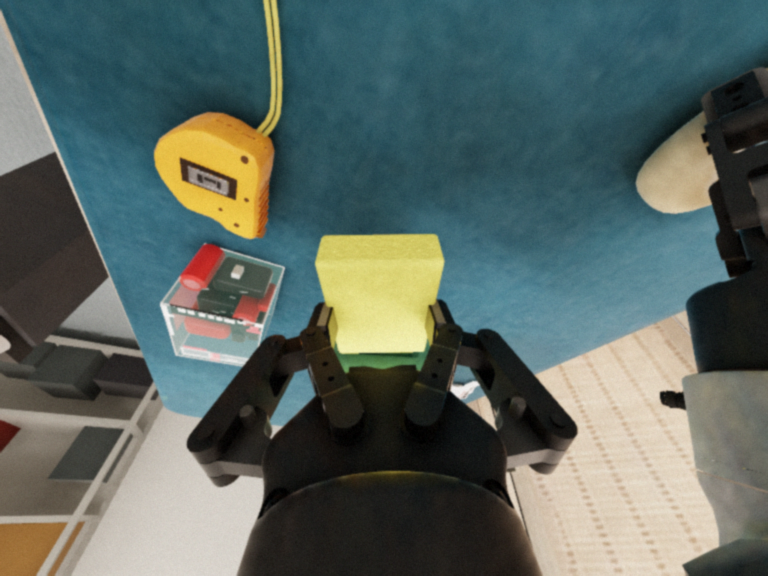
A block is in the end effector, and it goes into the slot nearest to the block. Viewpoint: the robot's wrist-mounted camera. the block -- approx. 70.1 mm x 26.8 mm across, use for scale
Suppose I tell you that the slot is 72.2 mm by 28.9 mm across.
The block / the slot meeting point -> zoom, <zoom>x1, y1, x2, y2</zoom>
<zoom>300, 210, 520, 430</zoom>
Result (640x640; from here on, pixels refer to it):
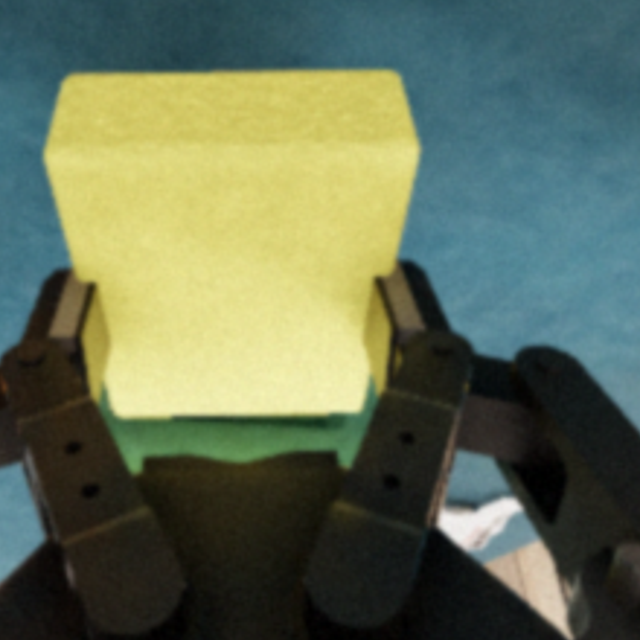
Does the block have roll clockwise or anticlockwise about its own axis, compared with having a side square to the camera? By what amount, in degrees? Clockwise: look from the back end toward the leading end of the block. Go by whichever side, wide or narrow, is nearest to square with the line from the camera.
0 deg
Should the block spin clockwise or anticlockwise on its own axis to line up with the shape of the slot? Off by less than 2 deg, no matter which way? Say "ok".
ok
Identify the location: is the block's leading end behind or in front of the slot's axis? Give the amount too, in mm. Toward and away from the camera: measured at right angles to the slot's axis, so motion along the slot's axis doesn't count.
In front, 6.7 mm
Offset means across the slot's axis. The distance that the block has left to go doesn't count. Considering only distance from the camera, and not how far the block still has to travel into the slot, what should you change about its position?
Move it farther from the camera
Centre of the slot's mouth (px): (229, 380)
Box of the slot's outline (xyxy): [107, 331, 346, 430]
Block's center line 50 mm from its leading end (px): (235, 266)
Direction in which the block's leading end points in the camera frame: [0.00, 0.69, 0.73]
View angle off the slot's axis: 31 deg
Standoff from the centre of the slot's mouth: 13.9 mm
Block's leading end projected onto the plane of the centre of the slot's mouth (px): (230, 400)
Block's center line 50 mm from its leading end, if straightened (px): (269, 272)
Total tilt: 10 deg
